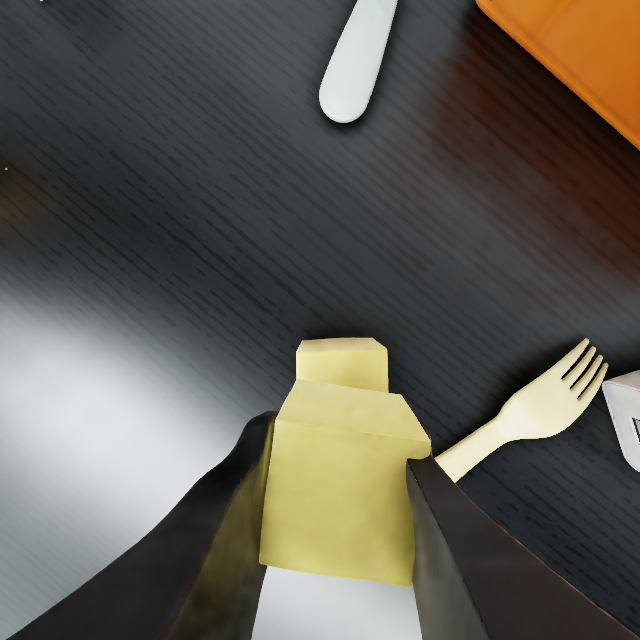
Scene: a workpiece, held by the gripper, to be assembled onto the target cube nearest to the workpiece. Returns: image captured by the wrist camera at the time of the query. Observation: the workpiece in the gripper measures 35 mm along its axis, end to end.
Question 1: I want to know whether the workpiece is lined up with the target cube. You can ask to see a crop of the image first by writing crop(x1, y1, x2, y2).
crop(180, 300, 460, 580)
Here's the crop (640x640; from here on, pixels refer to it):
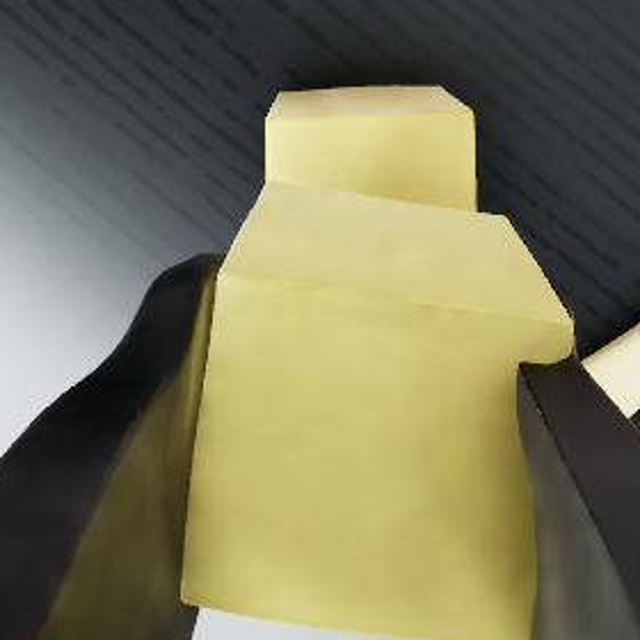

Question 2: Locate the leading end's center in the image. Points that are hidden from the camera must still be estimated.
(372, 312)

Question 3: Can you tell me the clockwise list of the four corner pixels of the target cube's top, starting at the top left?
(262, 115), (476, 110), (479, 318), (270, 321)

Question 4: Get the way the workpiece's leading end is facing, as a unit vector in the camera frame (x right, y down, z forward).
[0.06, -0.07, 1.00]

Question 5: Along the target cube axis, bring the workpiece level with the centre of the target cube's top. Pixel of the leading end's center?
(369, 268)

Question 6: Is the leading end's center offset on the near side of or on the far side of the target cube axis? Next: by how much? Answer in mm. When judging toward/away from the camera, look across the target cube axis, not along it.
Far side, 8.3 mm

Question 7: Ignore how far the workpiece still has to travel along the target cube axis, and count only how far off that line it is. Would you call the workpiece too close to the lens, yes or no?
No

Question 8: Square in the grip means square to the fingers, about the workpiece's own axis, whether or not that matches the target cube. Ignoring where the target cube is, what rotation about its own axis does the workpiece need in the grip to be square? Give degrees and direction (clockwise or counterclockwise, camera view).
9.4° counterclockwise

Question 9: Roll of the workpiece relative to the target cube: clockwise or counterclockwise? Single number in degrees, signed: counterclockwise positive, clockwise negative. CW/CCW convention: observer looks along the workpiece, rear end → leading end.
-9.6

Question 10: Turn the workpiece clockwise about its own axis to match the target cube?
No

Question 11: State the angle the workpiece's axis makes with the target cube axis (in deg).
1.3°
